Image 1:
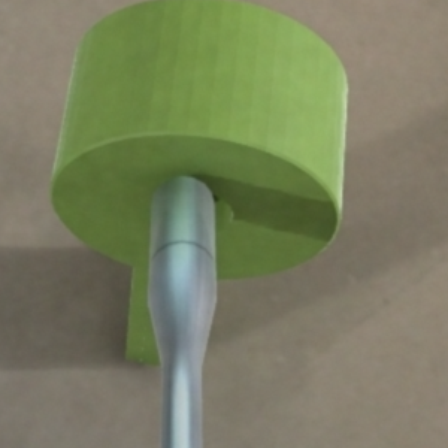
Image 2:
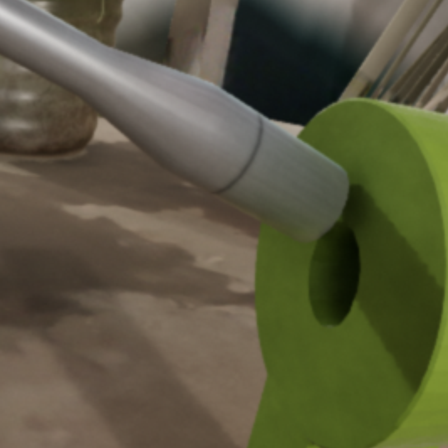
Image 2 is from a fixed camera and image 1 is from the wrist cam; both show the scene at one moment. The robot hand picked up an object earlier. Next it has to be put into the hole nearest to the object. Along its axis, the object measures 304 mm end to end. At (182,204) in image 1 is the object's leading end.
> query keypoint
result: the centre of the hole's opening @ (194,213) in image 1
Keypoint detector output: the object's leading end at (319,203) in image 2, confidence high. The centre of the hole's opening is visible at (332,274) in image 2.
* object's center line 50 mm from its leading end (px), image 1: (180,381)
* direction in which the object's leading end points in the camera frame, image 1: [-0.04, -0.58, 0.81]
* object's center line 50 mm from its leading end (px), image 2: (75,72)
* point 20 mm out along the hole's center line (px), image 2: (232,269)
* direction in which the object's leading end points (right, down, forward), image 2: [0.75, 0.31, 0.58]
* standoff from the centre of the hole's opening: 5 mm
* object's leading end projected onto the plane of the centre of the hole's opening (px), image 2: (343,206)
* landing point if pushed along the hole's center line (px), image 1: (185,183)

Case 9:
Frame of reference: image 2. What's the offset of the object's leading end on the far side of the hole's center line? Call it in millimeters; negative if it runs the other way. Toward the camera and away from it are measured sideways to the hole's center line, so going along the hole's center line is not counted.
-2

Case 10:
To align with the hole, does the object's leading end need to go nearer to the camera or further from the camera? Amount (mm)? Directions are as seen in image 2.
further, 2 mm

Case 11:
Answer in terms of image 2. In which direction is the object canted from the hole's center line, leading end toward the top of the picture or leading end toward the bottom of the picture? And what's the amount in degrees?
down, 17°

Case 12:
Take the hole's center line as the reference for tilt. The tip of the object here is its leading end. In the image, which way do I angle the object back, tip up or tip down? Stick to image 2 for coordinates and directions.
Tip up

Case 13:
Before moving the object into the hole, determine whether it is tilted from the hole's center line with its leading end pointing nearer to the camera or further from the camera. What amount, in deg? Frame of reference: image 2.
further, 12°

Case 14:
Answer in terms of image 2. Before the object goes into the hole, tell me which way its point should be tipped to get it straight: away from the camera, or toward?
Toward
